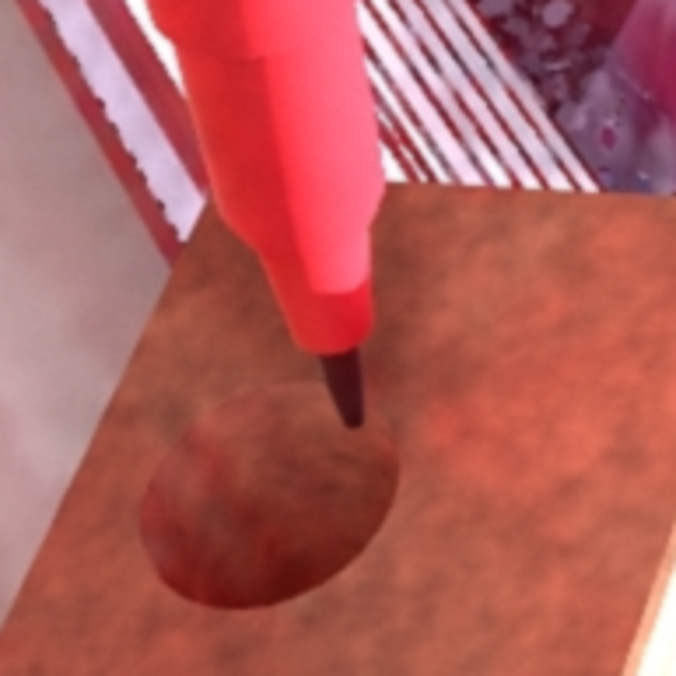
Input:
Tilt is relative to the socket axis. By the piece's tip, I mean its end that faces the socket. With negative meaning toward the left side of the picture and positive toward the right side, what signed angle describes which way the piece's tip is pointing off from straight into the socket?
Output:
-12°
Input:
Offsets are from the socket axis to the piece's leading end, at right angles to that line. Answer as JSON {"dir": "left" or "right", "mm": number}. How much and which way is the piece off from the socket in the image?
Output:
{"dir": "right", "mm": 6.0}
